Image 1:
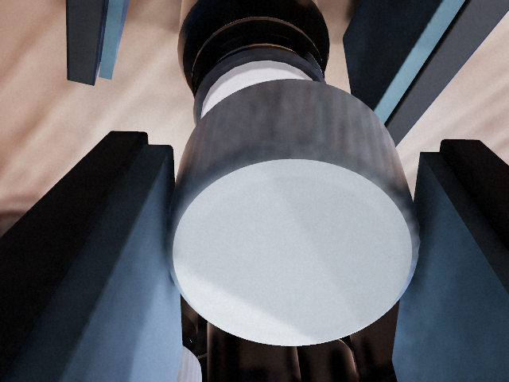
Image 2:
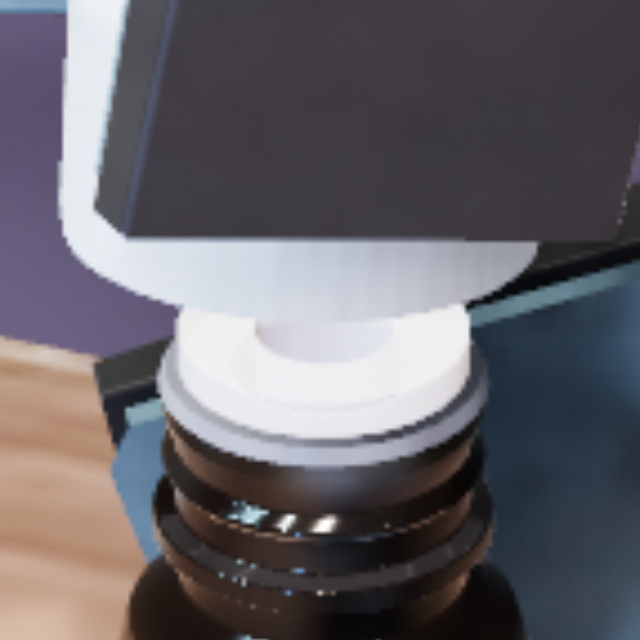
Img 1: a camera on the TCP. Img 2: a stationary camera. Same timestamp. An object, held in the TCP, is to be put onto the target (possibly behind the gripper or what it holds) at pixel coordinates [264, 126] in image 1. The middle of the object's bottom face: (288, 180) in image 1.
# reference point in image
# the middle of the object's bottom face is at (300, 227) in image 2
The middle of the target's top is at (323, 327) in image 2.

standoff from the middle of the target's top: 9 mm
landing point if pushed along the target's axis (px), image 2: (299, 357)
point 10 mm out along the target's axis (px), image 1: (270, 170)
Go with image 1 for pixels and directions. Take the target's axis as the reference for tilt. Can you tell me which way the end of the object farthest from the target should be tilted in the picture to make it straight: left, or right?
Right
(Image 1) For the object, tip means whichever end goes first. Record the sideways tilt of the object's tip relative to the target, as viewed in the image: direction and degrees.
Right, 5°
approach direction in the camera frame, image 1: [-0.06, -0.61, 0.79]
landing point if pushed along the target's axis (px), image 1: (282, 143)
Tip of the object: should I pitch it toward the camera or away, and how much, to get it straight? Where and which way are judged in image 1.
Toward, 6°
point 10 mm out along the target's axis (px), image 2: (324, 176)
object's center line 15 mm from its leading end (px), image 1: (291, 256)
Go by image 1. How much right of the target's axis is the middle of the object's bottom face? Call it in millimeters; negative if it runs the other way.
+2
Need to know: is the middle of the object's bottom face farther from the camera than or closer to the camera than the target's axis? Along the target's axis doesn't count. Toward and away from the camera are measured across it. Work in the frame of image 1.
farther
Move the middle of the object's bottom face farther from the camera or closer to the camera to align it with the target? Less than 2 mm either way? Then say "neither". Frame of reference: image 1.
closer
